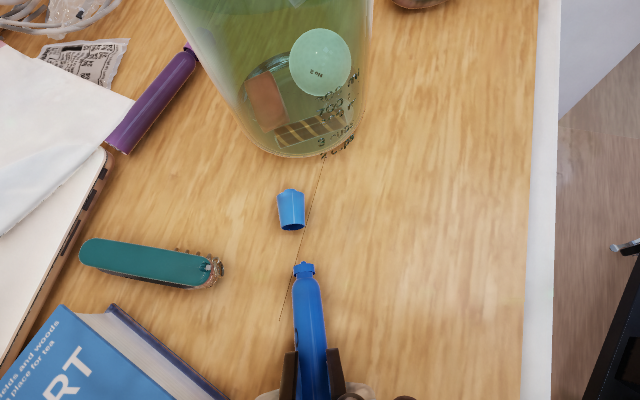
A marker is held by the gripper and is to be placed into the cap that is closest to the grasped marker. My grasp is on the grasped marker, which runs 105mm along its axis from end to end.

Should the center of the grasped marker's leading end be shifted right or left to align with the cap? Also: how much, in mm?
Left, 4 mm
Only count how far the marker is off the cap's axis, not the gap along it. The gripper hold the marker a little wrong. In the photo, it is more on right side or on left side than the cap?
Right side
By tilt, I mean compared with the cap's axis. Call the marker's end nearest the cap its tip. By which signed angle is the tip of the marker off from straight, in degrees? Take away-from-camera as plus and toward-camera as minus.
+7°
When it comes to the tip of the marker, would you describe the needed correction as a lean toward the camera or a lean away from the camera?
Toward
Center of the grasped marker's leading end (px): x=303, y=261
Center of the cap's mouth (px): x=293, y=227
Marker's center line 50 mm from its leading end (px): x=311, y=350
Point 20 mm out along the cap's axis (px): x=295, y=258
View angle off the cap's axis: 73°
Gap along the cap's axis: 22 mm
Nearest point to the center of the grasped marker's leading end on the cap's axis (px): x=296, y=261
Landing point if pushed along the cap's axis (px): x=299, y=226
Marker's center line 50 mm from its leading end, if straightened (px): x=311, y=350
